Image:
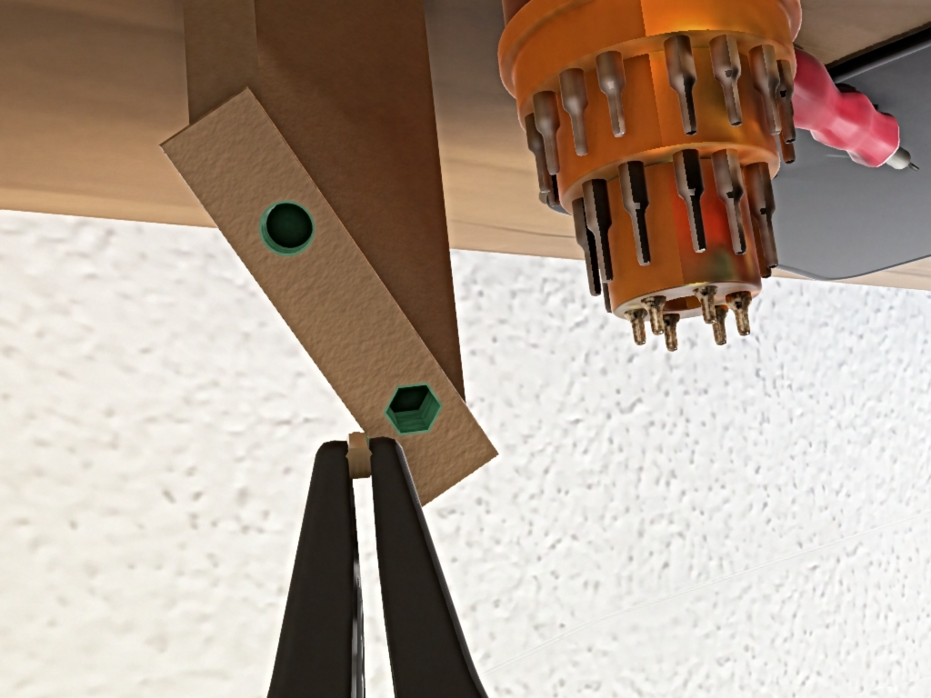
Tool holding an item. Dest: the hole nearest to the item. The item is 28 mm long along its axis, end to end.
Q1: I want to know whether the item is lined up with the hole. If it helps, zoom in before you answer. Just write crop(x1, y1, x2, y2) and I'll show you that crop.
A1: crop(230, 300, 520, 590)
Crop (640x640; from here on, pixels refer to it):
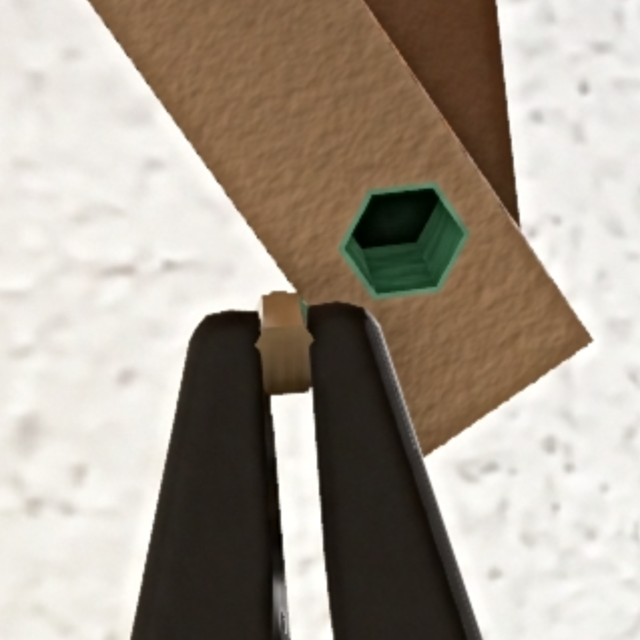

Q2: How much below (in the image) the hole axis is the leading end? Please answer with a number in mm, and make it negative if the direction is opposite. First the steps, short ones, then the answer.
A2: Leading end at (279, 302), hole at (404, 241)
Gap along the axis ≈ 5.0 mm
Pushed straight in, it lands at (276, 284)
Its miss has a component of 39.7 px toward the bottom of the picture
Scale that way ≈ 14.79 px/mm
Offset = 39.7 / 14.79 = 2.7 mm
So: 2.7

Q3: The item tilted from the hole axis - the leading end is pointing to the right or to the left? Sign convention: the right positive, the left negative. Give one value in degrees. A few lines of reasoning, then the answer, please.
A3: Leading end at (279, 302)
20 mm back along its center line: (283, 341)
If it were straight, that would be at (291, 387)
The difference has a component of 7.0 px to the left
At about 18.19 px/mm, that's 7.0 / 18.19 = 0.4 mm
Its rear end leans asin(0.4 / 20) = 1° that way, so its leading end points to the right
So: 1

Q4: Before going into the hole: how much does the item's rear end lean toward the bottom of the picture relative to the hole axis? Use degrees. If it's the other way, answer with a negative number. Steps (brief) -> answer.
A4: Leading end at (279, 302)
20 mm back along its center line: (283, 341)
If it were straight, that would be at (291, 387)
The difference has a component of 45.7 px toward the top of the picture
At about 17.58 px/mm, that's 45.7 / 17.58 = 2.6 mm
Its rear end leans asin(2.6 / 20) = 7° that way, so its leading end points toward the bottom of the picture
So: -7
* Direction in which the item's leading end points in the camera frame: [-0.12, -0.02, 0.99]
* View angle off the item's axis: 6°
